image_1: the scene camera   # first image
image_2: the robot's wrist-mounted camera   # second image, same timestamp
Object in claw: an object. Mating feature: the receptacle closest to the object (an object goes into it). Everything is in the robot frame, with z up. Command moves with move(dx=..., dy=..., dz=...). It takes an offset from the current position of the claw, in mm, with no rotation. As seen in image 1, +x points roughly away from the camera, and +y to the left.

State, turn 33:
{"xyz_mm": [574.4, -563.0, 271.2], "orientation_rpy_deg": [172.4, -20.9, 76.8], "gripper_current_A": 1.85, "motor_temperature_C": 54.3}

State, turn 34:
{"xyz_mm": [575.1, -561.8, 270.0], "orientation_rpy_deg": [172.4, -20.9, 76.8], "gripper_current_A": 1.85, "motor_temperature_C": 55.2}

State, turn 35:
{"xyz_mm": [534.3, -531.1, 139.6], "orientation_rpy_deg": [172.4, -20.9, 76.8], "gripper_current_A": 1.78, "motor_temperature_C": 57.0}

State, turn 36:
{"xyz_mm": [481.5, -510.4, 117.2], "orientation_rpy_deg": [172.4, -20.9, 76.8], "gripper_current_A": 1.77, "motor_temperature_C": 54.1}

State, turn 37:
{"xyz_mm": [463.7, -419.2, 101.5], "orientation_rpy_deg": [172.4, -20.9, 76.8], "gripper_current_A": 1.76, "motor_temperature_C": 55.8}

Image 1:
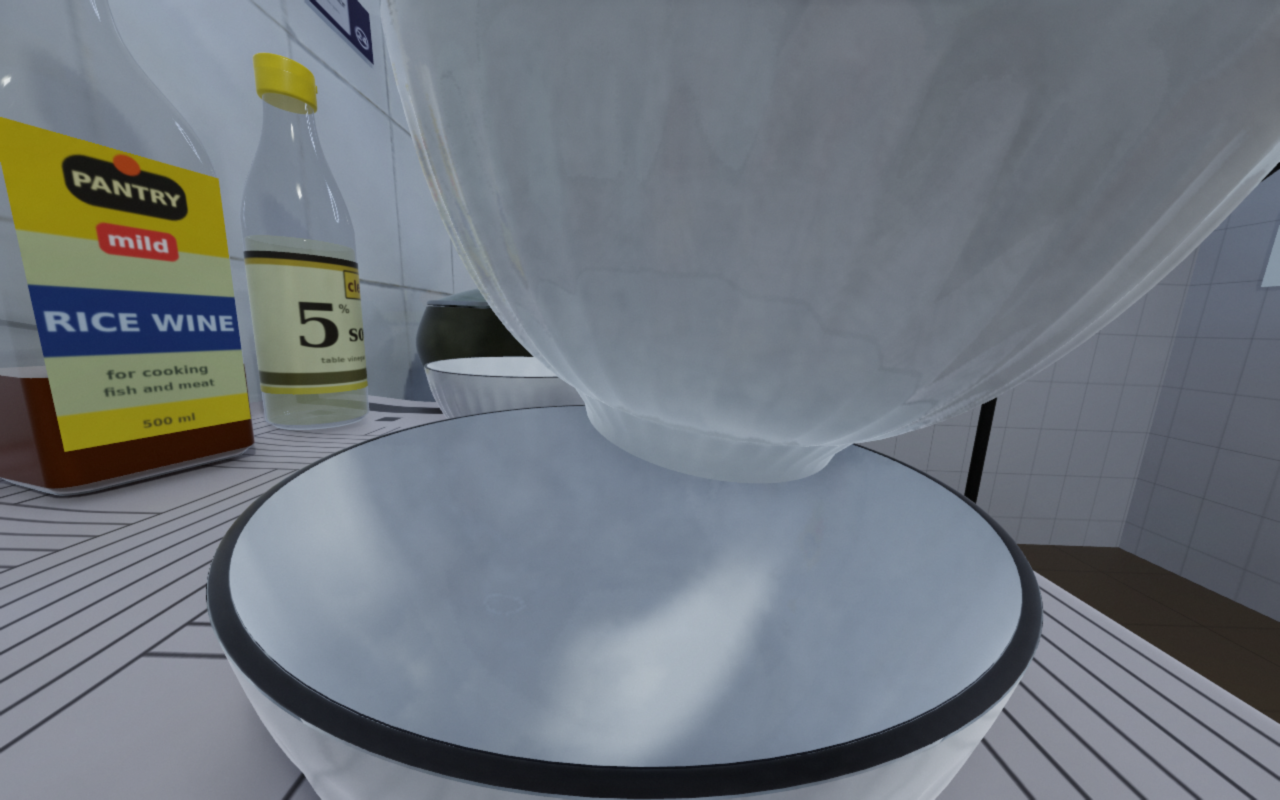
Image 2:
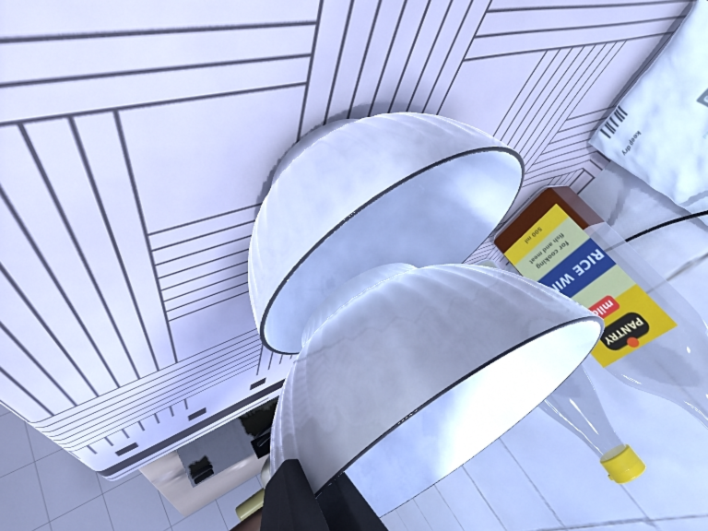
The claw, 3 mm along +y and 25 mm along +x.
move(dx=25.0, dy=3.0, dz=0.0)

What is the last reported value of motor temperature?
55.8 C
